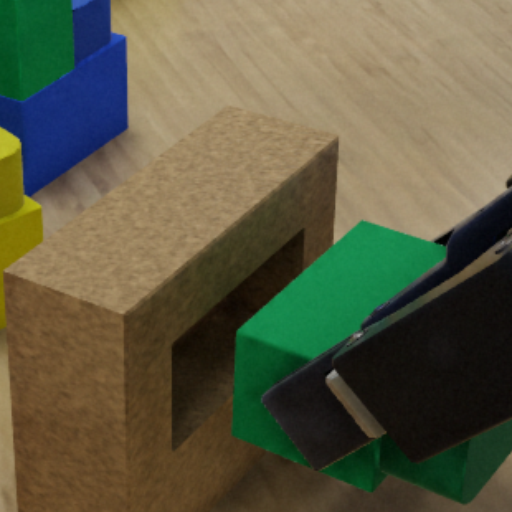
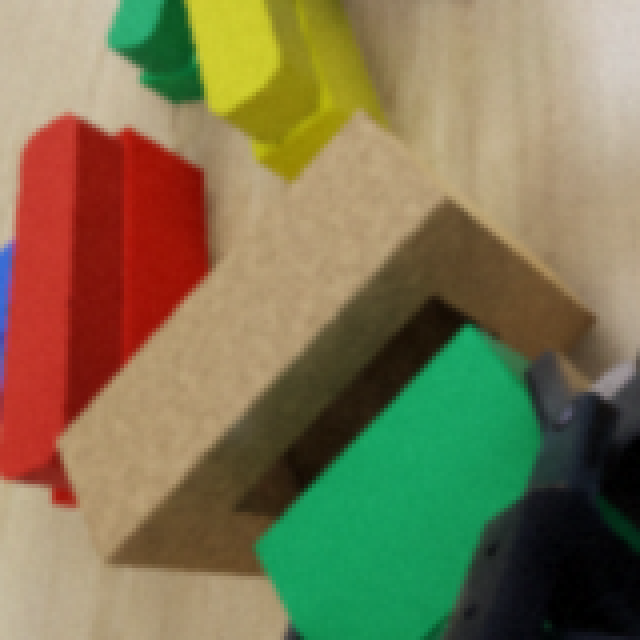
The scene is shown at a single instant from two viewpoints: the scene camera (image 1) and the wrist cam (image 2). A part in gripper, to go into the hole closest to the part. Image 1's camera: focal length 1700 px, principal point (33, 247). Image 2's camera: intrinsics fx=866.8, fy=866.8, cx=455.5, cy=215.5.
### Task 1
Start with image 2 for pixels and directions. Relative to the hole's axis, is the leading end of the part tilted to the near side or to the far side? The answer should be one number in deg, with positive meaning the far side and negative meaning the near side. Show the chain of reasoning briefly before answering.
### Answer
Leading end at (399, 449)
20 mm back along its center line: (451, 523)
If it were straight, that would be at (450, 522)
The difference has a component of 0.7 px to the far side
At about 2.04 px/mm, that's 0.7 / 2.04 = 0.3 mm
Its rear end leans asin(0.3 / 20) = 1° that way, so its leading end points to the near side
So: -1
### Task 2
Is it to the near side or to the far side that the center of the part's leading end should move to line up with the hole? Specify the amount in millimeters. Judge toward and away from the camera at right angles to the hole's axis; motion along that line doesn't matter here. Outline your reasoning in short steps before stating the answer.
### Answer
Image 2: leading end at (399, 449), hole at (372, 418)
Image 1: leading end at (298, 324), hole at (240, 336)
Let g be the gap along the axis, d the offset away from image 2's camera, and s the offset to the right in image 2
s ≈ 1.0 mm
In image 2 it looks 8.5 mm out along the axis: 0.86 g + 0.52 d = 8.5
In image 1 it looks -7.8 mm across the axis (down is positive): 0.95 d - 0.32 s = -7.8
Solving: g = 14.6 mm, d = -7.9 mm
So: far side, 7.9 mm
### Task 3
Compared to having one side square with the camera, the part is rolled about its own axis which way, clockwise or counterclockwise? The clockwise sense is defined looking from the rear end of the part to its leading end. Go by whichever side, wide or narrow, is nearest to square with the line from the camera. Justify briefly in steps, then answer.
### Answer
Across its leading end, its midline runs from (298, 552) to (502, 343)
Square to the camera, that would run from (273, 543) to (516, 361)
So it's rolled about 19° counterclockwise
So: counterclockwise
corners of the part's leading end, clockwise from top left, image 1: (235, 330), (362, 218), (353, 319), (230, 437)
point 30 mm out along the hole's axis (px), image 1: (345, 373)
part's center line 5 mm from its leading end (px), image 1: (316, 330)
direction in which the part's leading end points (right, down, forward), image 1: [-0.80, -0.30, 0.52]
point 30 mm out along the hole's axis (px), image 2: (443, 520)
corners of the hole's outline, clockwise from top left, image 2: (432, 294), (501, 336), (321, 525), (229, 510)
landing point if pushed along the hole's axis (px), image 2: (366, 400)
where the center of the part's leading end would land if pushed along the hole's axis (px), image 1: (248, 307)
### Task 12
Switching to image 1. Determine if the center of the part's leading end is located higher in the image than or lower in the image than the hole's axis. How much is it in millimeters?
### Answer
higher, 7.8 mm
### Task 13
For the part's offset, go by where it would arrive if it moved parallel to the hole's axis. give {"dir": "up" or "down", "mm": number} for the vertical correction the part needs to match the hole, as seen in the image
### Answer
{"dir": "down", "mm": 7.8}
